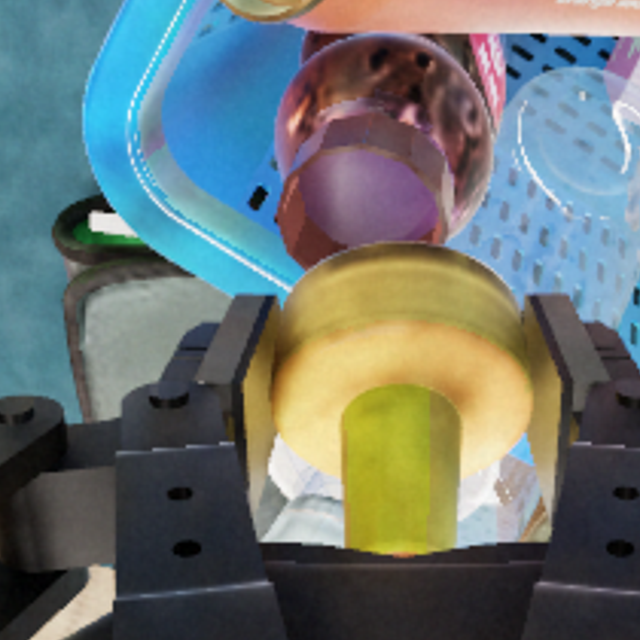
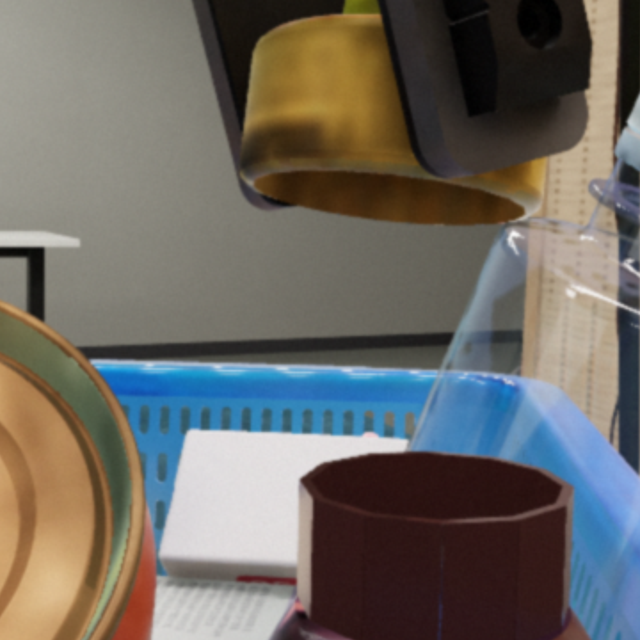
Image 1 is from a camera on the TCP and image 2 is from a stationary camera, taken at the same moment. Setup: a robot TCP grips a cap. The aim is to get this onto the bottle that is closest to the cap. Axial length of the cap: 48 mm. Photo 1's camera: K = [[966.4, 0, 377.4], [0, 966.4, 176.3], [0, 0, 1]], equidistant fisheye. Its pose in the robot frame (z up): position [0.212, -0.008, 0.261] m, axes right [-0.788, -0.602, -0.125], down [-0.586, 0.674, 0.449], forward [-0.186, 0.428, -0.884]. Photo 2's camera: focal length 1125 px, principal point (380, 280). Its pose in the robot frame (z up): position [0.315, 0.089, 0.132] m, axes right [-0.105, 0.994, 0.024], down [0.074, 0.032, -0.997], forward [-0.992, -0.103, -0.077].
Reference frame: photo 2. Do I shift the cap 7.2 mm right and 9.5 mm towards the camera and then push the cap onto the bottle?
No. Swing the cap's rear end 4 degrees left and 10 degrees towards the camera, pivoting on its leading end. Then make that move, and guide it straight on.
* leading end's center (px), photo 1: (401, 329)
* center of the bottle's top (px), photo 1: (360, 223)
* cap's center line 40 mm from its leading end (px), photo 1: (400, 531)
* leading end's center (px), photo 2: (389, 200)
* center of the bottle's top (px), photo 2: (436, 482)
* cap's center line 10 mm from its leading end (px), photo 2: (397, 128)
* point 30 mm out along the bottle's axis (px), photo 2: (443, 249)
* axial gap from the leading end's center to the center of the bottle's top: 36.0 mm
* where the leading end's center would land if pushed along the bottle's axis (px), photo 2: (382, 463)
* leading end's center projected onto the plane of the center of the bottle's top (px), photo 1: (420, 223)
